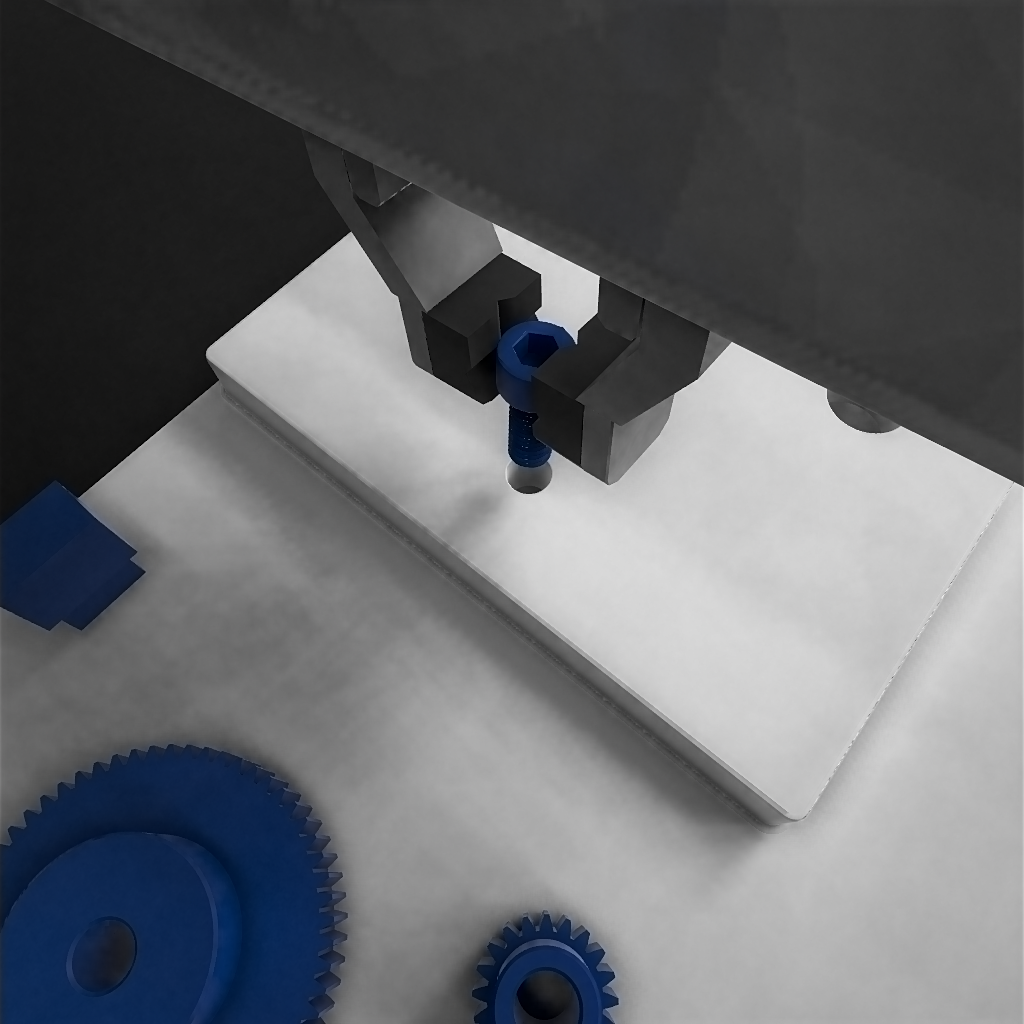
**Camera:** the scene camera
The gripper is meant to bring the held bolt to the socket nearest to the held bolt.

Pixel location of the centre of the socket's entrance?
[528, 473]
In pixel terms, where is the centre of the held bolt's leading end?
[529, 451]
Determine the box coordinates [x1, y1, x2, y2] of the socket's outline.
[506, 453, 551, 493]
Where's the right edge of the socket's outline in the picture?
[551, 473]
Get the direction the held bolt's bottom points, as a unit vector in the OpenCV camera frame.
[-0.02, 0.49, 0.87]
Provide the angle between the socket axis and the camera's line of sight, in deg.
28.5 degrees
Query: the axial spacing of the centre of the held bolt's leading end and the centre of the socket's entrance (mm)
9.3 mm
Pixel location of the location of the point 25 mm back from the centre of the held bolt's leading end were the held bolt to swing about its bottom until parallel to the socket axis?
[530, 371]
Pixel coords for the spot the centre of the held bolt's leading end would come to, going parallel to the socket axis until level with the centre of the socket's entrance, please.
[529, 474]
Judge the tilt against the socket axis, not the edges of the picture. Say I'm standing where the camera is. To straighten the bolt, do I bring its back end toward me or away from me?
Toward
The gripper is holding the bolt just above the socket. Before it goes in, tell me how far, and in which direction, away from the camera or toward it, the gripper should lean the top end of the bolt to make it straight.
4.1 degrees, toward the camera
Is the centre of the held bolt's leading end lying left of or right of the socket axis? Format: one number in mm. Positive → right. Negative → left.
+0.2
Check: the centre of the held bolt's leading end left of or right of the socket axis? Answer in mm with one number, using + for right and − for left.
+0.2
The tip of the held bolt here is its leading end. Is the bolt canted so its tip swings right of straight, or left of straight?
Left
